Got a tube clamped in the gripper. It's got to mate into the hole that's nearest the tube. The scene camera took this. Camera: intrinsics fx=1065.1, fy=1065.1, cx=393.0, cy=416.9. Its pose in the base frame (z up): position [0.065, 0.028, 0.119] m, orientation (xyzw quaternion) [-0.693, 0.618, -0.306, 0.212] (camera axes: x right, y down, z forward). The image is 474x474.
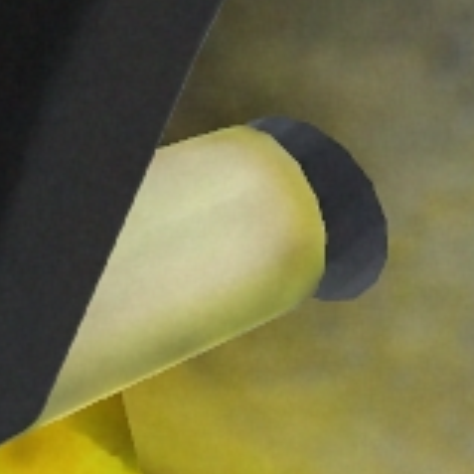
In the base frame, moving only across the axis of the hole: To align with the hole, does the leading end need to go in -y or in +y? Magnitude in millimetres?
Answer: 1 mm -y
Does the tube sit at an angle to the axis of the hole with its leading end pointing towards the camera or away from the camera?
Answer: Towards
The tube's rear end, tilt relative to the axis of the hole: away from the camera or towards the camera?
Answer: Away
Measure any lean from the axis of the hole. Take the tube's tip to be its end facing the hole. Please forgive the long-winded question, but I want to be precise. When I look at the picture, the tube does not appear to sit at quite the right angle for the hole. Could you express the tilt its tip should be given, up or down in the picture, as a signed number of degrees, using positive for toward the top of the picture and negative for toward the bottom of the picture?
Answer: +12°
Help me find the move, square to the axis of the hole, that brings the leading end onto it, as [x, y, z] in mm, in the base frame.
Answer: [-0.7, -1.2, -1.0]
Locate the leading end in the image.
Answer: (266, 217)
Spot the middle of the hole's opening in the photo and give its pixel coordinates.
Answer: (302, 213)
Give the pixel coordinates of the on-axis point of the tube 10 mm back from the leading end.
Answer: (179, 251)
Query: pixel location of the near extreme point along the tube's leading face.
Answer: (314, 179)
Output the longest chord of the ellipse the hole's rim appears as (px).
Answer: 205
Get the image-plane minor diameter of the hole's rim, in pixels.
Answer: 138
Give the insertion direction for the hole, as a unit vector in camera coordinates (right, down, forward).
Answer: [0.53, -0.56, 0.64]
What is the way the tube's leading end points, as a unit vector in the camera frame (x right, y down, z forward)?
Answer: [0.68, -0.41, 0.61]
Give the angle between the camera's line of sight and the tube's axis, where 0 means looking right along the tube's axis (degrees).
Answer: 54
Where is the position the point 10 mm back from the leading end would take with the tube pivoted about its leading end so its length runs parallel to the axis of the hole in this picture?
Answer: (196, 268)
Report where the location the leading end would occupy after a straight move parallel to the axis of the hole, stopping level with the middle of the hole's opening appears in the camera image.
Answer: (292, 198)
